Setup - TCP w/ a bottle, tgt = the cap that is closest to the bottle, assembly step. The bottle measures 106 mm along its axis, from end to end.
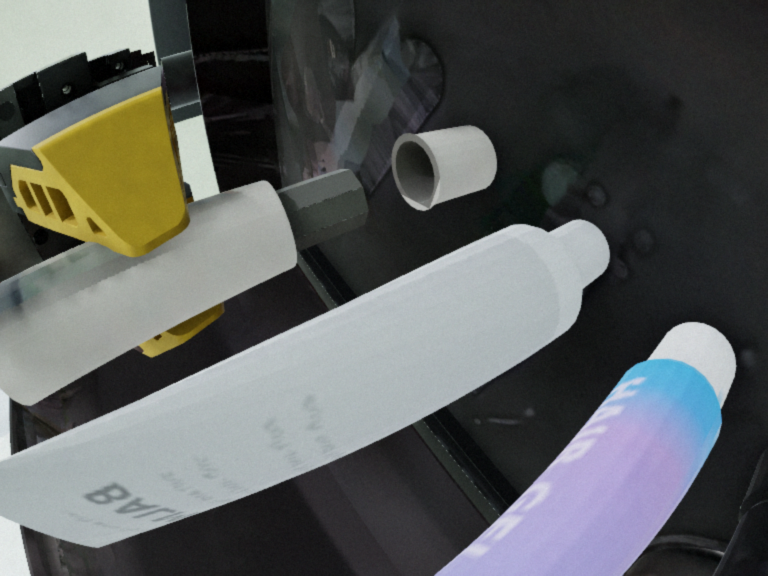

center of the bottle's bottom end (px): [352, 196]
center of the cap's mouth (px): [414, 172]
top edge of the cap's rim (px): [405, 141]
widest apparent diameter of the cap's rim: 64 px
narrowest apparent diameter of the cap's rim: 36 px
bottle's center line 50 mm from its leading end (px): [179, 263]
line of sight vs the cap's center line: 55.7°
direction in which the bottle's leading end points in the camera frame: [0.83, -0.39, 0.39]
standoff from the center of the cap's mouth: 19.2 mm
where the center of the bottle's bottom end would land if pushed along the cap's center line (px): [407, 179]
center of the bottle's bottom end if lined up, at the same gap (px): [357, 188]
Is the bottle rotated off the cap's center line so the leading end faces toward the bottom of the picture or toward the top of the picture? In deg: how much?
up, 0.8°
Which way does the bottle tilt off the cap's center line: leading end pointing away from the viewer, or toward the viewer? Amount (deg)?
toward, 0.5°
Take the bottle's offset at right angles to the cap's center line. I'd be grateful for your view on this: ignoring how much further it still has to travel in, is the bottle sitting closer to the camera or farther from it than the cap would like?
farther
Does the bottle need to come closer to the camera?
Yes.
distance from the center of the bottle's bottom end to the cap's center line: 4.8 mm
